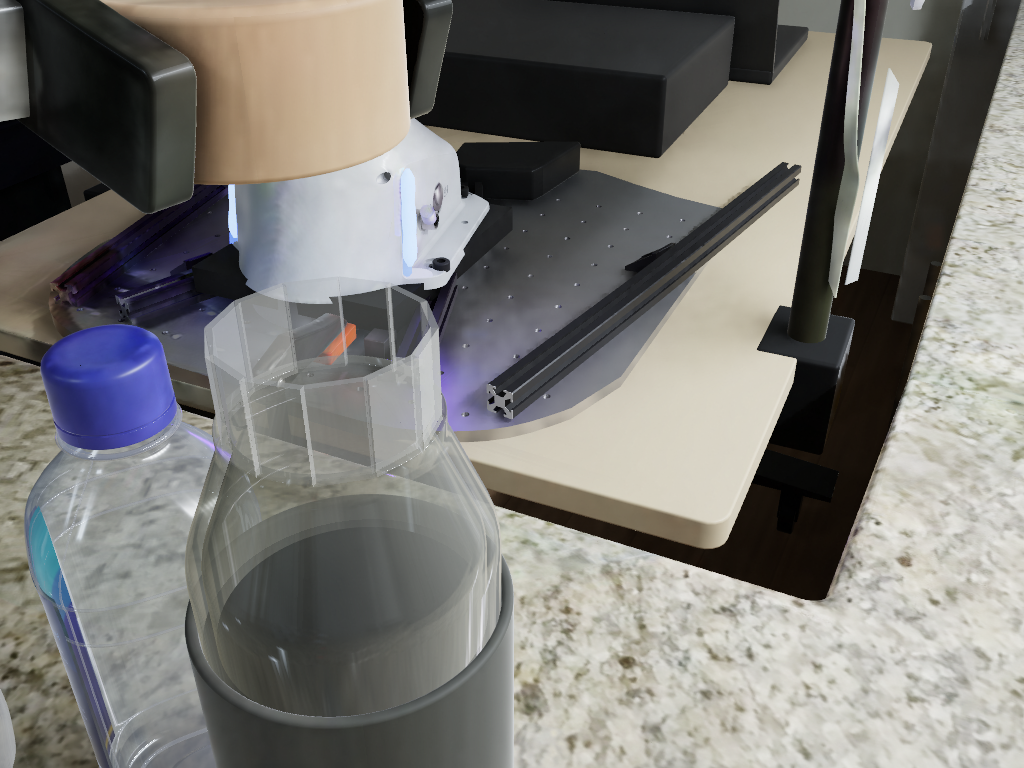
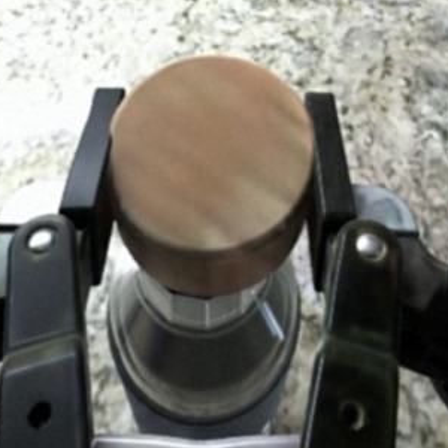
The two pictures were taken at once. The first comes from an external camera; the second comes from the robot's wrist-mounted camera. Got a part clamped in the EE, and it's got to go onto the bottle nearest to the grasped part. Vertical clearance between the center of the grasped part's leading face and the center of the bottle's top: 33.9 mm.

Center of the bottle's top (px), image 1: [321, 326]
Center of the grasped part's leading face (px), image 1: [262, 134]
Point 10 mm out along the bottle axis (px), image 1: [315, 275]
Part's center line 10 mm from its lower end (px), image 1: [252, 69]
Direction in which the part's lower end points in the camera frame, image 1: [0.01, 0.85, 0.52]
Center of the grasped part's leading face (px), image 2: [211, 188]
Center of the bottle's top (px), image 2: [202, 224]
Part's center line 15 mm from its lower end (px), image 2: [211, 159]
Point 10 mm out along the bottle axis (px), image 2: [202, 209]
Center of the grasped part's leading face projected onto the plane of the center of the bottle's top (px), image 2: [211, 245]
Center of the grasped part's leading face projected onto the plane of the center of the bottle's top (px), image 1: [288, 324]

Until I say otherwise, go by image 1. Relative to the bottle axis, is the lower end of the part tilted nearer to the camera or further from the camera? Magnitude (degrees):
Nearer, 1 degree

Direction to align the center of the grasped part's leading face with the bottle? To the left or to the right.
Right

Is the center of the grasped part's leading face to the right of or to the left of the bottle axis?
Left

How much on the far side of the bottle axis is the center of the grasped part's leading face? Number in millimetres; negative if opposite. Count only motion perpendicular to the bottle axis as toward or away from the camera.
2.4
